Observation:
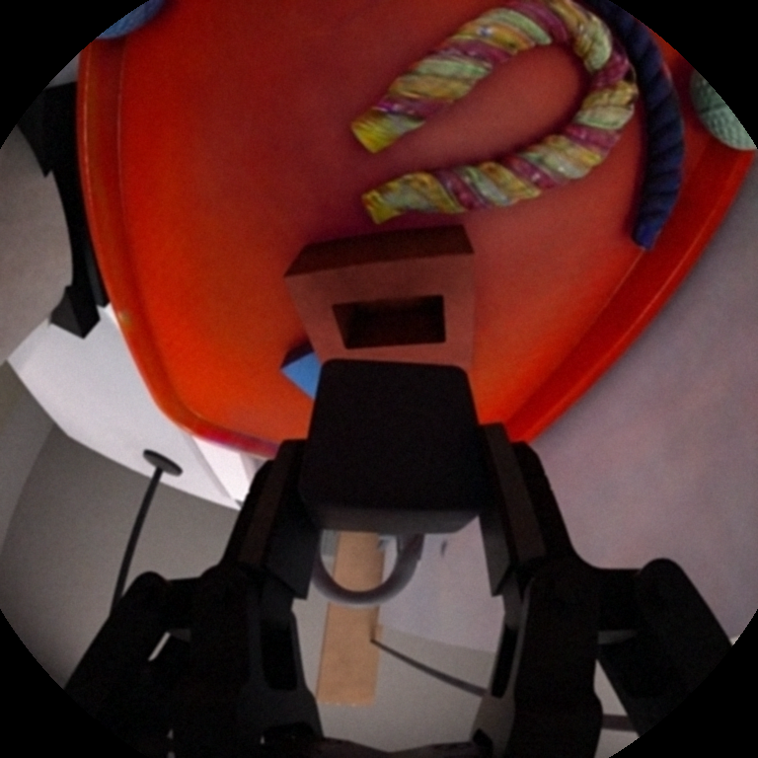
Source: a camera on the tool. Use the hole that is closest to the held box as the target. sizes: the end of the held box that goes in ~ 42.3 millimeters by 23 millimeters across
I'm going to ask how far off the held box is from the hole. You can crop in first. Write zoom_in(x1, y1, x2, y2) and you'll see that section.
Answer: zoom_in(220, 190, 580, 550)
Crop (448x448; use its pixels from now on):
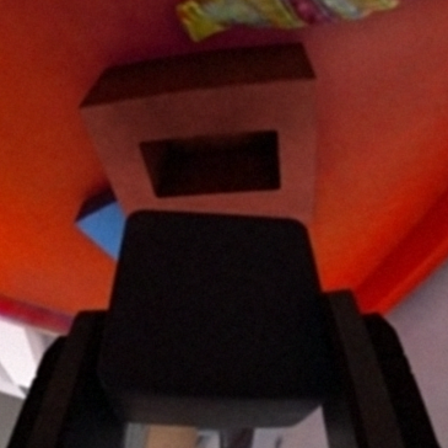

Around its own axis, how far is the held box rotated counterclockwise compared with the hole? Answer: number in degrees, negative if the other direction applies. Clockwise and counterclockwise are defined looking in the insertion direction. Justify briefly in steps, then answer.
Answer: Across its leading end, its midline runs from (133, 238) to (291, 247)
Matched to the hole, that would run from (136, 252) to (293, 234)
So it's rolled about 15° clockwise
Final answer: -15

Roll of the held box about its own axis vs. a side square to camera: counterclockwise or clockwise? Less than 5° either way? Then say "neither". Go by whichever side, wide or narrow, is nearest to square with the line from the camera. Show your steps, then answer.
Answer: Across its leading end, its midline runs from (133, 238) to (291, 247)
Square to the camera, that would run from (134, 245) to (293, 241)
So it's rolled about 7° clockwise
Final answer: clockwise

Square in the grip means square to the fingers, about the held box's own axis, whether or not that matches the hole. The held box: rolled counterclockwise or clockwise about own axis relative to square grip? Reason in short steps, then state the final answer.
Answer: Across its leading end, its midline runs from (133, 238) to (291, 247)
Square in the fingers, that would run from (136, 251) to (293, 235)
So it's rolled about 14° clockwise
Final answer: clockwise

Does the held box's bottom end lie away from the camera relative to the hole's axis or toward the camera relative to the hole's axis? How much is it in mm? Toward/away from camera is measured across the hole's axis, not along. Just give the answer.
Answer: toward, 2.3 mm

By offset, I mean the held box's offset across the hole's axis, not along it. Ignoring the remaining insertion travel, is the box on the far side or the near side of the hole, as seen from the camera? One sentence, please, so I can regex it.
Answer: It is on the near side.

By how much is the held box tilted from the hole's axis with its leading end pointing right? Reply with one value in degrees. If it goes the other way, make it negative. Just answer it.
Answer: -5

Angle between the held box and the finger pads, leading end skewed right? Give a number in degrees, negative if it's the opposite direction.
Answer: 0

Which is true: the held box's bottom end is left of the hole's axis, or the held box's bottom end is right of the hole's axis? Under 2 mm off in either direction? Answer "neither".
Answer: right

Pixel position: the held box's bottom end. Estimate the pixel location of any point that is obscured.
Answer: (213, 243)

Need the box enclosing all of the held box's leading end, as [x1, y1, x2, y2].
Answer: [130, 205, 302, 274]

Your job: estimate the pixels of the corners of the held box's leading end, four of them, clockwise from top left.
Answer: (130, 205), (302, 216), (280, 274), (135, 266)

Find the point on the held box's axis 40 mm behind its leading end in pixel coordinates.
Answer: (215, 400)

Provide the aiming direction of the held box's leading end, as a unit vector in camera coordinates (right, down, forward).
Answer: [0.01, -0.74, 0.68]

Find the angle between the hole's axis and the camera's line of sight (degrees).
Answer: 38°

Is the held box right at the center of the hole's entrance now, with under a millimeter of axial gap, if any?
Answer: no

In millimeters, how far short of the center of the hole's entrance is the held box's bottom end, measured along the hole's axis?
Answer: 33.7 mm

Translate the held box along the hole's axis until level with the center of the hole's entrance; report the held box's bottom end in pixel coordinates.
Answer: (221, 161)
